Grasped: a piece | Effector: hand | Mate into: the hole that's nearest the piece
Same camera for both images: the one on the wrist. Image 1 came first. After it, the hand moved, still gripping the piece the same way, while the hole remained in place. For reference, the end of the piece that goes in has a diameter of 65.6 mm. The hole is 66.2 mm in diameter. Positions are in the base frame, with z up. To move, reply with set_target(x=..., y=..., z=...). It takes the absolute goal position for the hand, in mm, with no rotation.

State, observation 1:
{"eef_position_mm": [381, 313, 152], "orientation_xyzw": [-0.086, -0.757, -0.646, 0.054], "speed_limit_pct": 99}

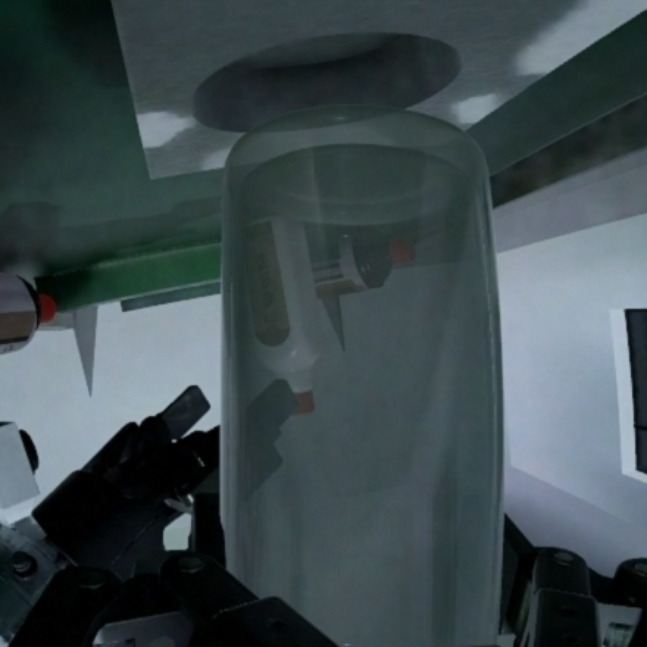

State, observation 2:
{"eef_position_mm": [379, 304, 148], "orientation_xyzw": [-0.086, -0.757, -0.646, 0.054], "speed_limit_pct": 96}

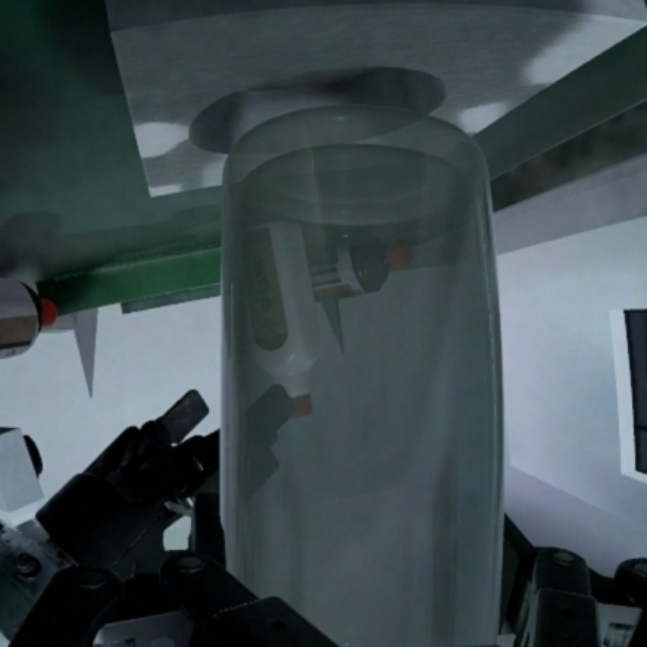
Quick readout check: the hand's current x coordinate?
379 mm
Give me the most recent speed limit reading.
96%
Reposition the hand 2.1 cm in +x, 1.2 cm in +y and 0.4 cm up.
set_target(x=400, y=316, z=152)
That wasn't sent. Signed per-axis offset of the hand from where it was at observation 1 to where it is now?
[-2, -9, -4]
